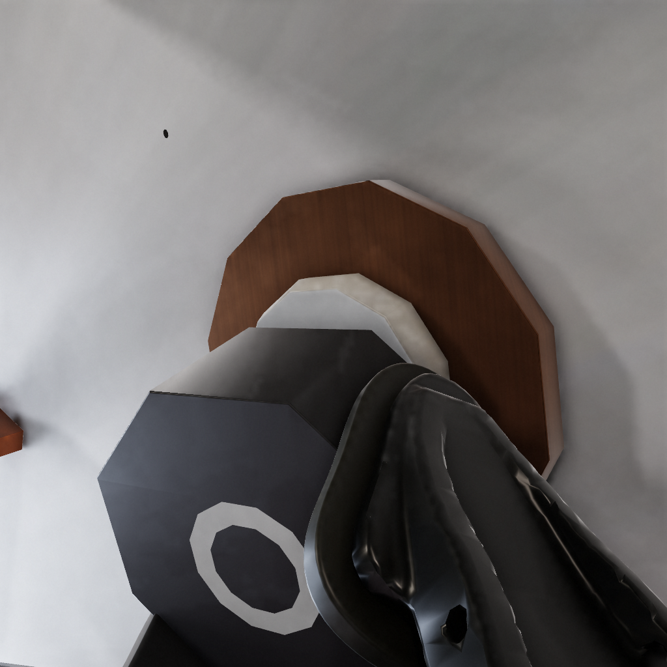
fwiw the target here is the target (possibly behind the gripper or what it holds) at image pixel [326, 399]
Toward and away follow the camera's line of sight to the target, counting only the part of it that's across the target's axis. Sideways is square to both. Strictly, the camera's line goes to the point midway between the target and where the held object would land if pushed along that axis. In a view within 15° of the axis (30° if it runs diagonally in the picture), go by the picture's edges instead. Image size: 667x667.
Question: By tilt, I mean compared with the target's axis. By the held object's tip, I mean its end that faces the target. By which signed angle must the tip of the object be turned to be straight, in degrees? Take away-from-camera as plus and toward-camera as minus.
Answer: -4°

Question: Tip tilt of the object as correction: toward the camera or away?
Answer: As correction, the tip should be tilted 4° toward the camera.

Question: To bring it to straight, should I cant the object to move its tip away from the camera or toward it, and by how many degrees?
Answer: Tip toward the camera, 4°

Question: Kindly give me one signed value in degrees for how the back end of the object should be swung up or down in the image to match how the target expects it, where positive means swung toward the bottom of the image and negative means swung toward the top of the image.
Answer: -13°

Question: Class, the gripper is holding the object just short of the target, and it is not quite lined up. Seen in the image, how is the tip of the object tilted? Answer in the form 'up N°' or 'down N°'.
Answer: up 13°

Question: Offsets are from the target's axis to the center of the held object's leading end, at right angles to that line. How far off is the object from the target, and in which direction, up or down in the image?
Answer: 13.8 mm down
